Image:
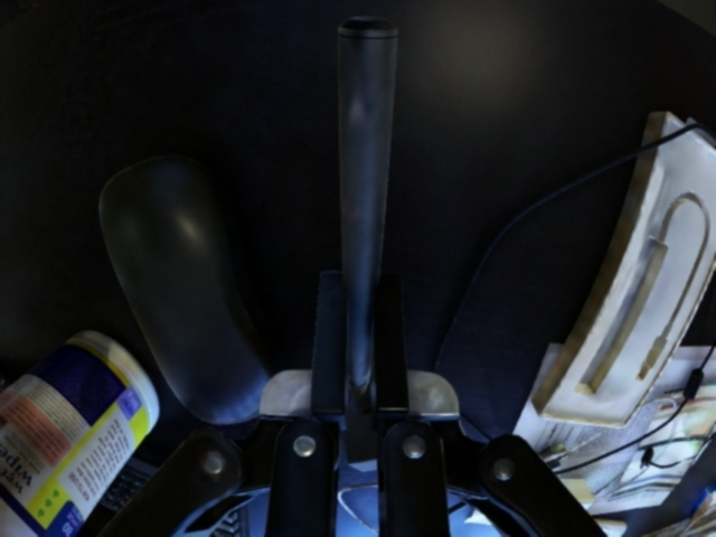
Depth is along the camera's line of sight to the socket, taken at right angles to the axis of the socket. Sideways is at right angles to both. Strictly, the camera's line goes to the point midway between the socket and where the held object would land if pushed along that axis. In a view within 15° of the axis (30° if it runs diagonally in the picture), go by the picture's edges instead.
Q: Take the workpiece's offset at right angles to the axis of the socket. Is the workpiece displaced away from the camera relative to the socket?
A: Yes
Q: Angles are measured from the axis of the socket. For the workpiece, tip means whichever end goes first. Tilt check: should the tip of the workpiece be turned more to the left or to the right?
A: right
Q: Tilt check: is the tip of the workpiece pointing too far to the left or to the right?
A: left
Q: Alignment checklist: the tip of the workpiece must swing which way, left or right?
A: right
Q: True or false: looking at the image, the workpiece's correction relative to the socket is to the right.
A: True
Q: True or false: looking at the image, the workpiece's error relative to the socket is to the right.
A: False
